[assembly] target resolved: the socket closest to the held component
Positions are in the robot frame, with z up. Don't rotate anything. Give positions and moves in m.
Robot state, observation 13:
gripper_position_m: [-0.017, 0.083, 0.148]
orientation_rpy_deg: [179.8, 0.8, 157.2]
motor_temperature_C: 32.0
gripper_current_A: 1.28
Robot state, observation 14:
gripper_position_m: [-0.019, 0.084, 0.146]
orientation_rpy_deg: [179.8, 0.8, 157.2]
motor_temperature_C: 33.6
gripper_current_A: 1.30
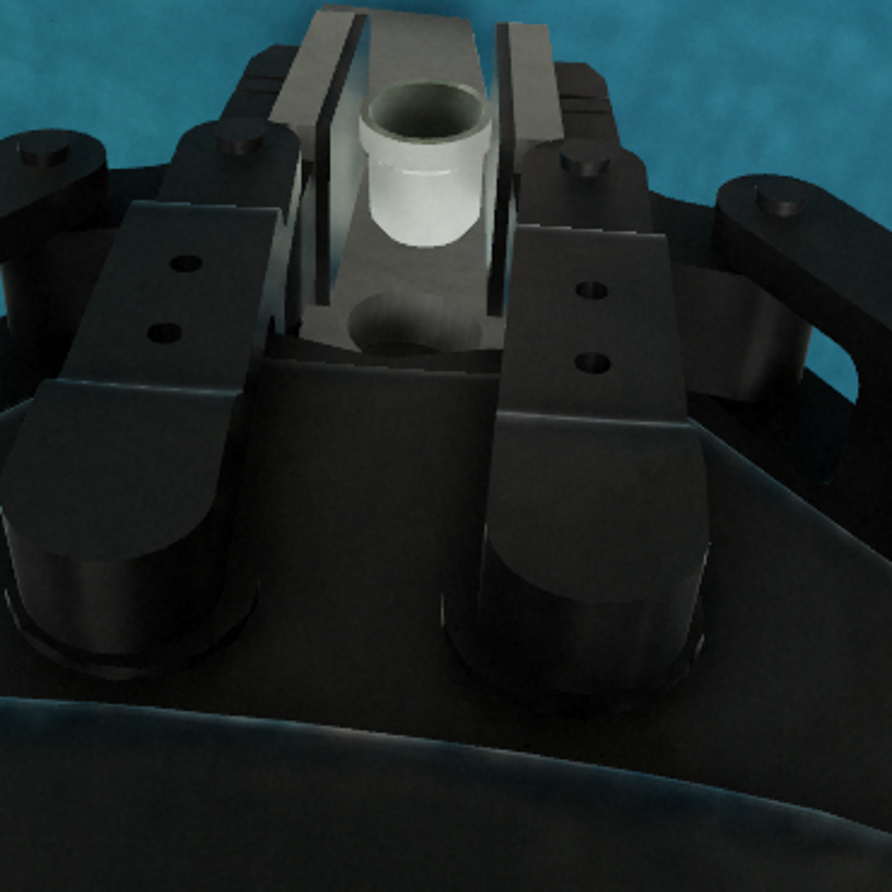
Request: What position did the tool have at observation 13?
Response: [-0.017, 0.083, 0.148]
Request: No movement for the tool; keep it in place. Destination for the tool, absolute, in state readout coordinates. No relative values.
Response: [-0.019, 0.084, 0.146]
